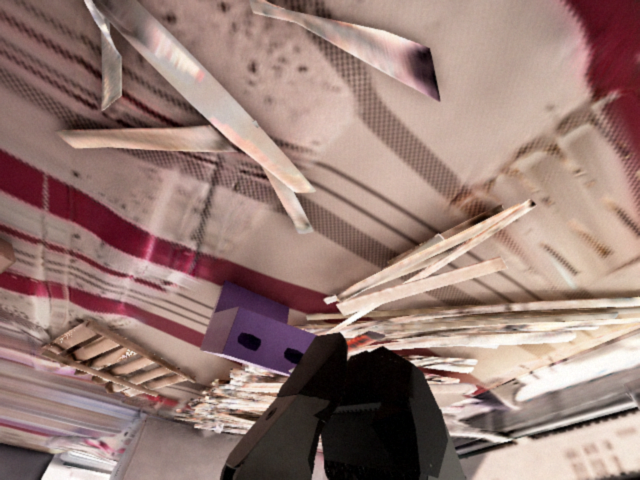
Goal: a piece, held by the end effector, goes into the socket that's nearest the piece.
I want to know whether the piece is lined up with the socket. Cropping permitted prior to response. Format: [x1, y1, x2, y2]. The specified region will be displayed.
[250, 310, 350, 410]
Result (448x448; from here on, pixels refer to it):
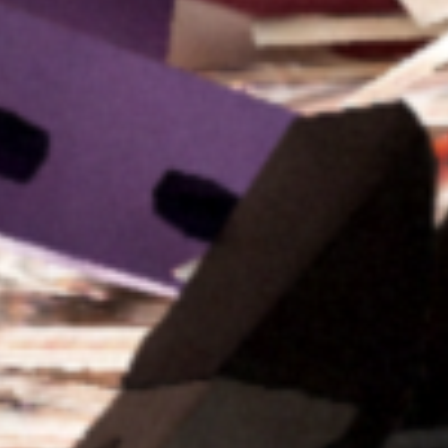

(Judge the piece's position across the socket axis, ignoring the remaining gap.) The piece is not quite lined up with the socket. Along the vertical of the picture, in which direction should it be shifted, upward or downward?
Upward

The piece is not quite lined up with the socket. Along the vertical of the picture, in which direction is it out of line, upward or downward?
Downward

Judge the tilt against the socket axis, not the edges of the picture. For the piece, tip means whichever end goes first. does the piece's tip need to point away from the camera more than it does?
no

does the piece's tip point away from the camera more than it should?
yes

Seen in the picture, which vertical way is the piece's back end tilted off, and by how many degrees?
Up, 13°

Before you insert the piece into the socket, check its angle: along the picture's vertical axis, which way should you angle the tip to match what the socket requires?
Up

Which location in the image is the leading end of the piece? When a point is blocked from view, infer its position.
(201, 281)

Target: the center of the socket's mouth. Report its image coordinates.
(199, 207)

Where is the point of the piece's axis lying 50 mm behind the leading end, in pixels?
(423, 174)

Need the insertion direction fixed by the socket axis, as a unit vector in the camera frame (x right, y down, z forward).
[-0.48, 0.24, 0.84]

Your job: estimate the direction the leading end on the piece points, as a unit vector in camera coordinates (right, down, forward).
[-0.42, 0.48, 0.77]

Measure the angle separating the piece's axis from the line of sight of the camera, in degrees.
23 deg

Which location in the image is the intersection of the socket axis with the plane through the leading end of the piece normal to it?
(202, 208)

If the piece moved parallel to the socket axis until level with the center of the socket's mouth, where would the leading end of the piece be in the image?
(198, 280)

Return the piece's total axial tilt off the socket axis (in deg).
15 deg

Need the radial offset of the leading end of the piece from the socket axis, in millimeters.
7.4 mm
